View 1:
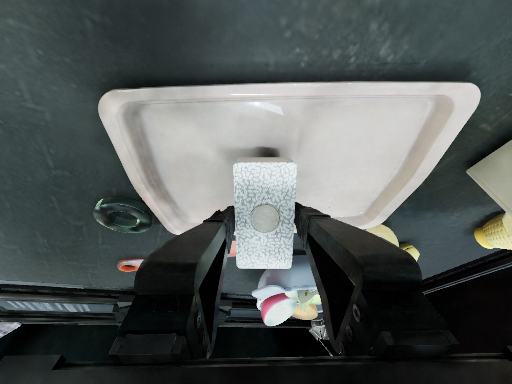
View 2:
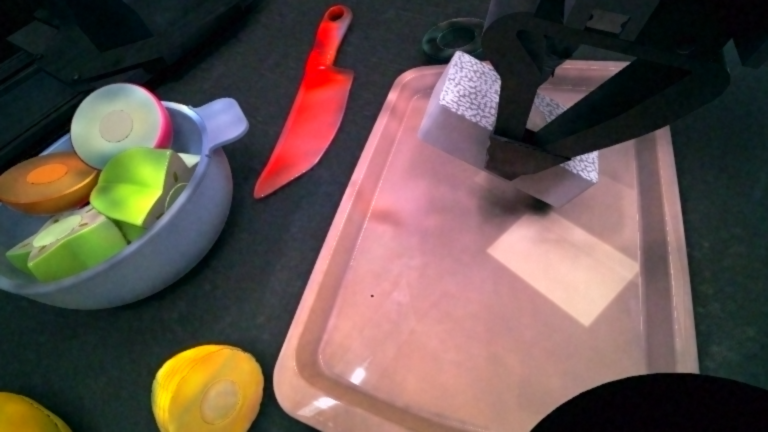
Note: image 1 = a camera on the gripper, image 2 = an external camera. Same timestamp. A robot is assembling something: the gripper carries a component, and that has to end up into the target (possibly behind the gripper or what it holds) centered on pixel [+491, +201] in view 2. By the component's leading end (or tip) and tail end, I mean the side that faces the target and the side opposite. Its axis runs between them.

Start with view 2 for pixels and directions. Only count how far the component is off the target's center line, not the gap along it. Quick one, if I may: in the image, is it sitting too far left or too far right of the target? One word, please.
right

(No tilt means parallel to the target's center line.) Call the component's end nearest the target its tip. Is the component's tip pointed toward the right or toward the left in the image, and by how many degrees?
Toward the left, 33°

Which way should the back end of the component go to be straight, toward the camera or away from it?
Away from the camera, by 3°.

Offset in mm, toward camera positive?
-13 mm
